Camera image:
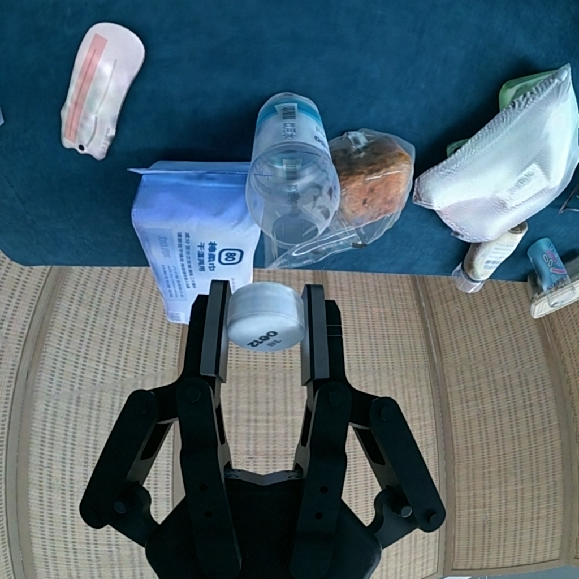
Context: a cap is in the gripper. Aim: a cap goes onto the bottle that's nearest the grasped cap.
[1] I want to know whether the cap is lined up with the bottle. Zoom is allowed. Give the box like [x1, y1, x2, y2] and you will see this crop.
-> [140, 130, 370, 360]
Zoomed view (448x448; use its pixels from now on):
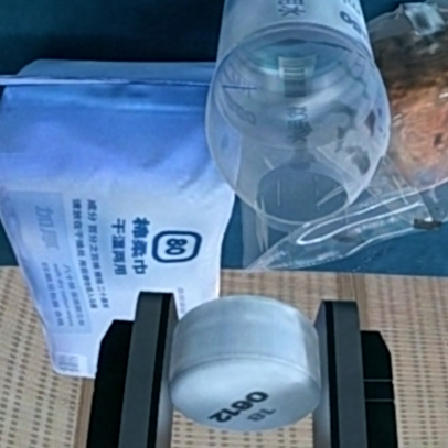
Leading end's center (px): (245, 336)
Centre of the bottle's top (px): (303, 240)
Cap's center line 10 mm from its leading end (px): (244, 377)
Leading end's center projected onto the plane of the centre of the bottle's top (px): (248, 215)
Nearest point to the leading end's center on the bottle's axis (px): (309, 356)

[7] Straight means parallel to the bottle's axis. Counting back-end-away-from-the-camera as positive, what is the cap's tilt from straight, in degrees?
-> -7 degrees

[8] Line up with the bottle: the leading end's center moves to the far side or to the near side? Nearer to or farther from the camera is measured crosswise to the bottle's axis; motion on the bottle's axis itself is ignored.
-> Far side

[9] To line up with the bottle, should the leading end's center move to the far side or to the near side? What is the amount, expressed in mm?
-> 10.2 mm to the far side

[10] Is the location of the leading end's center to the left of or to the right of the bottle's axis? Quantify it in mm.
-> 14.0 mm left
